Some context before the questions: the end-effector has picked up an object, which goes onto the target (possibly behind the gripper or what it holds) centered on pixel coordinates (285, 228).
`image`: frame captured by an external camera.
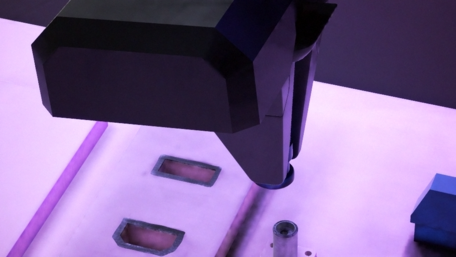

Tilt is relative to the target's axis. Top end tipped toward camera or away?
away
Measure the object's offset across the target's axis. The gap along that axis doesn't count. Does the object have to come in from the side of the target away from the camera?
Yes
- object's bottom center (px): [273, 178]
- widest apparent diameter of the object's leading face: 42 px
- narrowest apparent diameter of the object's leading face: 24 px
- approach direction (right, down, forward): [0.02, 0.78, 0.63]
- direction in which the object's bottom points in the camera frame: [0.03, 0.84, 0.55]
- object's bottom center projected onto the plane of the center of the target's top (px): [273, 215]
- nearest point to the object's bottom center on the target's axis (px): [285, 191]
